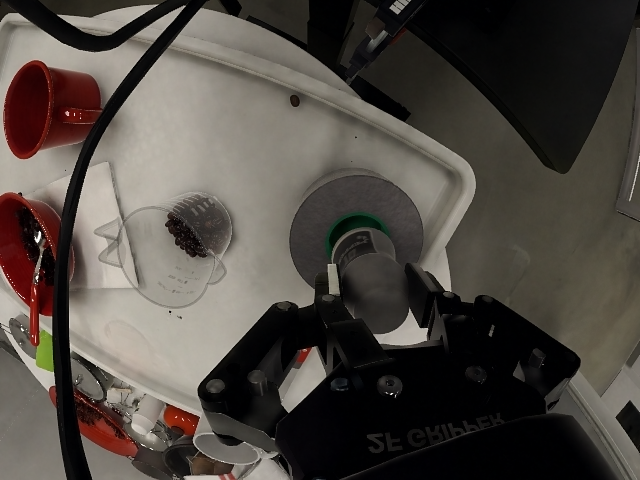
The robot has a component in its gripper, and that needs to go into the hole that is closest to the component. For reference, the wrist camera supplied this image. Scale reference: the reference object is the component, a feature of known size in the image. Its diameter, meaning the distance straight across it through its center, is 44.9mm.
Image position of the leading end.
[363, 257]
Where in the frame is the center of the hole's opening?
[358, 243]
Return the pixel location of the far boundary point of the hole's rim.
[366, 268]
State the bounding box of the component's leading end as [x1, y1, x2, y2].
[331, 226, 394, 285]
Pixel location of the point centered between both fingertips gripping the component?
[371, 278]
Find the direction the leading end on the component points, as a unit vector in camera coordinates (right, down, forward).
[0.00, -0.34, 0.94]
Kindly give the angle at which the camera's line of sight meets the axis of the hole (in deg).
23
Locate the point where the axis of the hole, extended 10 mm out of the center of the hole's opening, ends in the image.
[359, 249]
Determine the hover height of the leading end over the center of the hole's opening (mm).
25
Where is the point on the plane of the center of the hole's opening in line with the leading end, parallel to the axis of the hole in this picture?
[359, 244]
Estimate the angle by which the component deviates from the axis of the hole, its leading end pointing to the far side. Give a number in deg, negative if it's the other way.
1
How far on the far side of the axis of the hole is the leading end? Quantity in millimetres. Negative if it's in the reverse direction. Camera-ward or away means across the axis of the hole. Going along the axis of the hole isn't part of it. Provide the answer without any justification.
1
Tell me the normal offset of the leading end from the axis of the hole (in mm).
1
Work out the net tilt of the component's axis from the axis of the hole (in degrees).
1
